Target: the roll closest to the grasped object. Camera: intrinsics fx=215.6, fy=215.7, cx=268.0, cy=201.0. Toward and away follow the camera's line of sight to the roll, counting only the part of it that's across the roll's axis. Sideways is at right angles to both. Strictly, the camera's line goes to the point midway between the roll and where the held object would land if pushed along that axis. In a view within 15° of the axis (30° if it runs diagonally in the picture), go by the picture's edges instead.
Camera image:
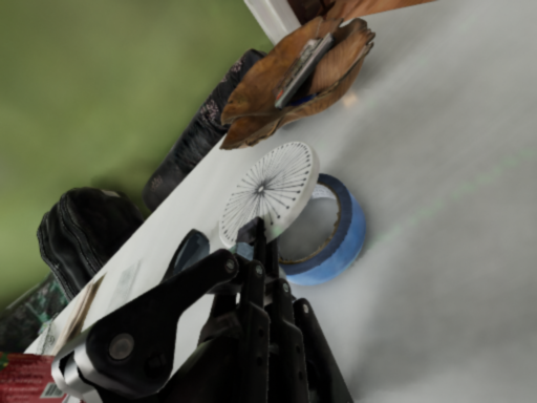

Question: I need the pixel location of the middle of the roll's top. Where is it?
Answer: (296, 218)

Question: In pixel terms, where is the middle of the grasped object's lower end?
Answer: (267, 195)

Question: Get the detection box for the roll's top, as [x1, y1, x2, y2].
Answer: [254, 172, 351, 275]

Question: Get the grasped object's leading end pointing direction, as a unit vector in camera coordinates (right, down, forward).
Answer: [0.67, 0.56, 0.49]

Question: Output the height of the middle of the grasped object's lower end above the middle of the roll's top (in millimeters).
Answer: 26.8

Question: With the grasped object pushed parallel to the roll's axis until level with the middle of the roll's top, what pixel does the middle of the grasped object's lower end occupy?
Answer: (285, 210)

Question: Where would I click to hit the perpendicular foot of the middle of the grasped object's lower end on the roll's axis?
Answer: (276, 202)

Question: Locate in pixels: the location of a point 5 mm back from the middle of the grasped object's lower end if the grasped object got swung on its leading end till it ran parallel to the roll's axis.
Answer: (263, 191)

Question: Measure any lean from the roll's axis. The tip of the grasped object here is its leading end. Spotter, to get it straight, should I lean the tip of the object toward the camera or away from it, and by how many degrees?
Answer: Away from the camera, 7°

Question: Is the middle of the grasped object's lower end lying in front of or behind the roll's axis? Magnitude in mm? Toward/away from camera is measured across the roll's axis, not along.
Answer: 17.2 mm behind

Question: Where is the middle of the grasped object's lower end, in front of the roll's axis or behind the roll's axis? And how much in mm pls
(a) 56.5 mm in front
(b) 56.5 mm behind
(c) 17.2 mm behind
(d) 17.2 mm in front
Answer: c
